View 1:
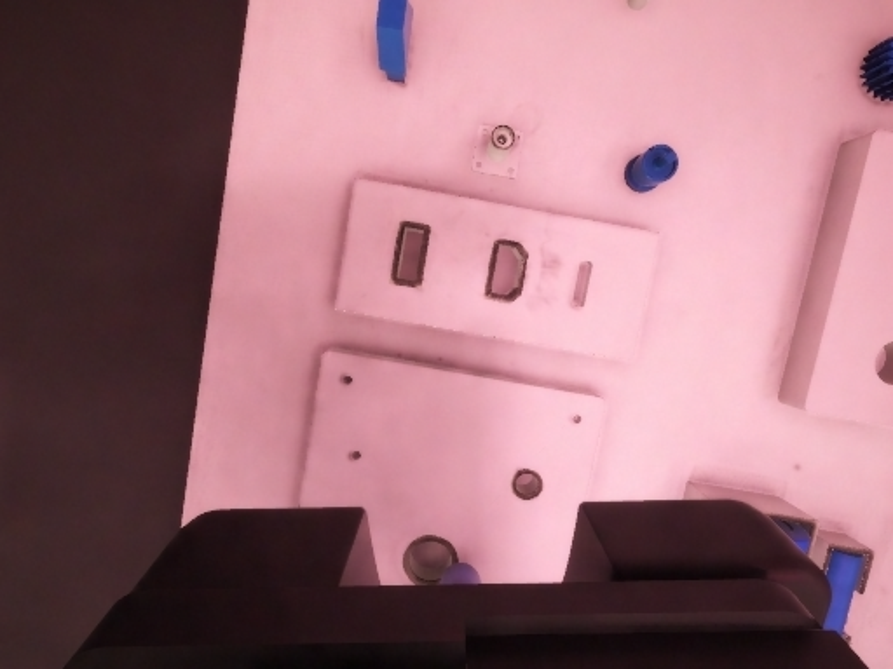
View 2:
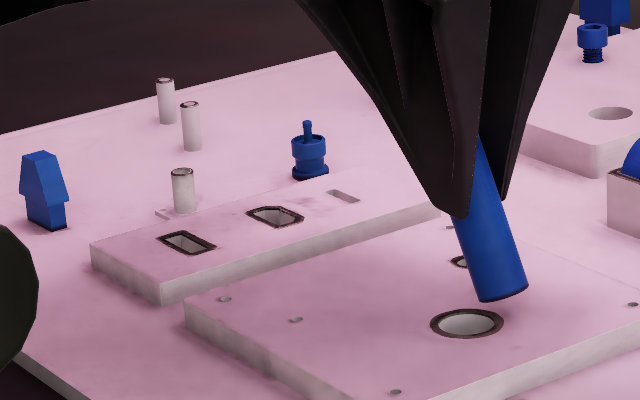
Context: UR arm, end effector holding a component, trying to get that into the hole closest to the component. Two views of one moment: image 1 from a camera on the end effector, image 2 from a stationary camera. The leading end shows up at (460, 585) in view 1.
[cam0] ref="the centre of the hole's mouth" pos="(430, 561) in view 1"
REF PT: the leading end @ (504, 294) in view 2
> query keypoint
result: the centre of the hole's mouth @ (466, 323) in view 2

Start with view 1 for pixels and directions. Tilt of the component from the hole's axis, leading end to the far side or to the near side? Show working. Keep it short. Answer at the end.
Leading end at (460, 585)
10 mm back along its center line: (461, 592)
If it were straight, that would be at (461, 603)
The difference has a component of 9.3 px to the near side
At about 2.6 px/mm, that's 9.3 / 2.6 = 3.6 mm
Its tail end leans asin(3.6 / 10) = 21° that way, so its leading end points to the far side
So: Far side
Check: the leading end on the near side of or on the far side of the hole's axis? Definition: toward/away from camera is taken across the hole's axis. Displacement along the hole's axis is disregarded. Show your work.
View 1: leading end at (460, 585), hole at (430, 561)
View 2: leading end at (504, 294), hole at (466, 323)
Let g be the gap along the axis, d the offset away from view 1's camera, and s the offset to the right in view 1
s ≈ 11.7 mm
In view 1 it looks 7.6 mm out along the axis: 0.53 g + 0.84 d - 0.05 s = 7.6
In view 2 it looks 8.2 mm out along the axis: 0.91 g - 0.27 d + 0.3 s = 8.2
Solving: g = 6.8 mm, d = 5.5 mm
So: Far side
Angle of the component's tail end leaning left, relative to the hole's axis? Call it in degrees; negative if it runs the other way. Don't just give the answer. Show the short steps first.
Leading end at (460, 585)
10 mm back along its center line: (461, 592)
If it were straight, that would be at (461, 603)
The difference has a component of 0.5 px left
At about 2.76 px/mm, that's 0.5 / 2.76 = 0.2 mm
Its tail end leans asin(0.2 / 10) = 1° that way, so its leading end points right
So: 1
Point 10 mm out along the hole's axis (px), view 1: (430, 577)
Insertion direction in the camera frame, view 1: [-0.01, -0.09, 1.00]
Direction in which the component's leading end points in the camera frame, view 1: [0.01, 0.27, 0.96]
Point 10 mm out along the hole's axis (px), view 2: (465, 292)
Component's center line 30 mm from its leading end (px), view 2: (472, 200)
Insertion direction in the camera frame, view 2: [0.06, 0.94, 0.34]
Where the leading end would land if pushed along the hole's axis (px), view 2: (505, 314)
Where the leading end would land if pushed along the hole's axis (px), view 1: (460, 574)
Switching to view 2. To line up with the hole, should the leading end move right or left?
Left
